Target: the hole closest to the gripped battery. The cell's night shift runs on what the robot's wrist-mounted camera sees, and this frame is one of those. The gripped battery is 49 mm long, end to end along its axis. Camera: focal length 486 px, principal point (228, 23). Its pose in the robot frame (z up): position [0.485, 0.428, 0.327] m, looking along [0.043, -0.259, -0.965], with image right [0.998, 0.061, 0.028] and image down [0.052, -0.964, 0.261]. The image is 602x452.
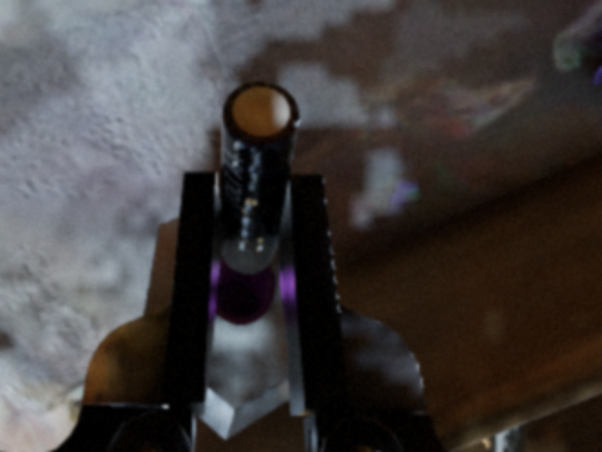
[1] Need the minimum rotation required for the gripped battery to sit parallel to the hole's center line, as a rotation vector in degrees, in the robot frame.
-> [-1, 0, -1]
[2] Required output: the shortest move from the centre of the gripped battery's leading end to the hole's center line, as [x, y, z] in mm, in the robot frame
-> [-0.5, -0.7, 1.5]
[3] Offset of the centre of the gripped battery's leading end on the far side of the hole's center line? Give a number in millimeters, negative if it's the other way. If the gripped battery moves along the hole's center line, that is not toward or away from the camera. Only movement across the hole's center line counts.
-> +2
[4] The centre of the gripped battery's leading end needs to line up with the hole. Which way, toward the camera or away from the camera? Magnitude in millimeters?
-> toward, 2 mm
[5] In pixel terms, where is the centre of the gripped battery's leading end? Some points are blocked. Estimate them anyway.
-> (247, 245)
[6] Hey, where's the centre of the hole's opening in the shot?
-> (239, 282)
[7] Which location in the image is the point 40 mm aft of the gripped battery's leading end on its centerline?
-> (265, 146)
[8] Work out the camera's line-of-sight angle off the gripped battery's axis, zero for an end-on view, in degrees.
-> 24°
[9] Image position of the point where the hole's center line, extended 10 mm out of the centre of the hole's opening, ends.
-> (243, 265)
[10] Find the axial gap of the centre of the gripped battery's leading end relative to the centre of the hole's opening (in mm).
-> 16 mm
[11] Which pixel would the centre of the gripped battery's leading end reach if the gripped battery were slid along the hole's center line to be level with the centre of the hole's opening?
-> (241, 275)
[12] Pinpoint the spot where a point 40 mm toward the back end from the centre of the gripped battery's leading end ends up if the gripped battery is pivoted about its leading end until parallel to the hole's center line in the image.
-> (268, 143)
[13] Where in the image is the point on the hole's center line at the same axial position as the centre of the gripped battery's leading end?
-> (245, 252)
